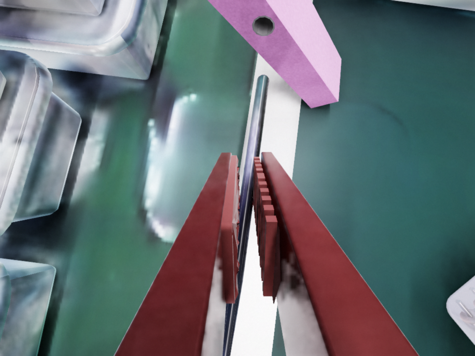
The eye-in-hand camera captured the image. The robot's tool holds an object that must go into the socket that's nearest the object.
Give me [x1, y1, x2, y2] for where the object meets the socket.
[160, 0, 340, 180]
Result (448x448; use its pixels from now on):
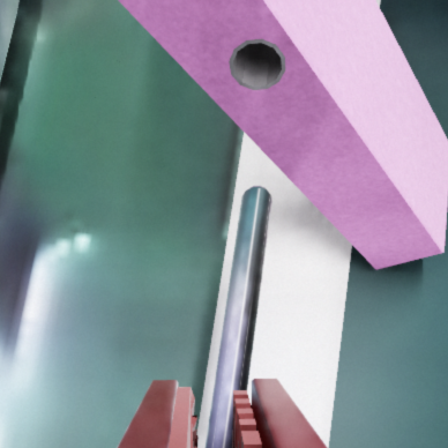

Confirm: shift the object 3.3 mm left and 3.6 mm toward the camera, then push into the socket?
Not yet. Swing the object's rear end 4 deg away from the camera, pivoting on its leading end. Then make that move, and slide it straight in.
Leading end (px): (257, 193)
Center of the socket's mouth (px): (257, 65)
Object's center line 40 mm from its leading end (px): (230, 394)
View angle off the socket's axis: 44 deg
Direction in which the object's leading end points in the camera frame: [0.15, -0.96, 0.22]
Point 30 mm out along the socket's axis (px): (237, 211)

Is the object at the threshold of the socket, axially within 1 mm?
No
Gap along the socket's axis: 23.4 mm
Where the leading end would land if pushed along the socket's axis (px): (272, 84)
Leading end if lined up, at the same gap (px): (241, 178)
